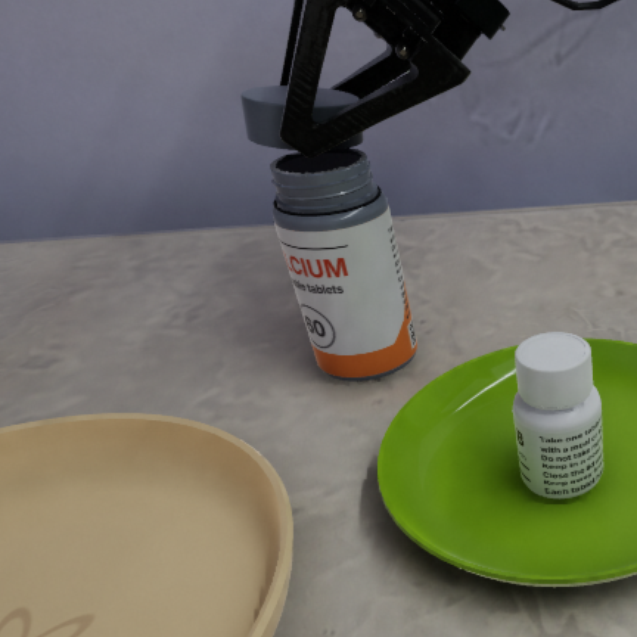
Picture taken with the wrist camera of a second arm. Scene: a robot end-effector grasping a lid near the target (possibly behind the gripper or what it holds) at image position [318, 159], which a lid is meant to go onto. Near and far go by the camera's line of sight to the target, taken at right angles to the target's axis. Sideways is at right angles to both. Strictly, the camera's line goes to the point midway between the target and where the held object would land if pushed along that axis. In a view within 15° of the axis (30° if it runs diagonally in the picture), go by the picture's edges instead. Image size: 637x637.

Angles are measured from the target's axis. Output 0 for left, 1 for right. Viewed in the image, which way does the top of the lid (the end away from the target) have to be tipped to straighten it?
0

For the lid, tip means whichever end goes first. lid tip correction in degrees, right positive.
8

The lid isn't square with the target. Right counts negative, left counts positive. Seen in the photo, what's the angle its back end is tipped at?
-8°

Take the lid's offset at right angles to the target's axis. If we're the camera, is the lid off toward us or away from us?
away from us

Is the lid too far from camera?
Yes

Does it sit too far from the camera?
Yes.

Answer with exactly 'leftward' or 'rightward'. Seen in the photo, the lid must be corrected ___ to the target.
rightward
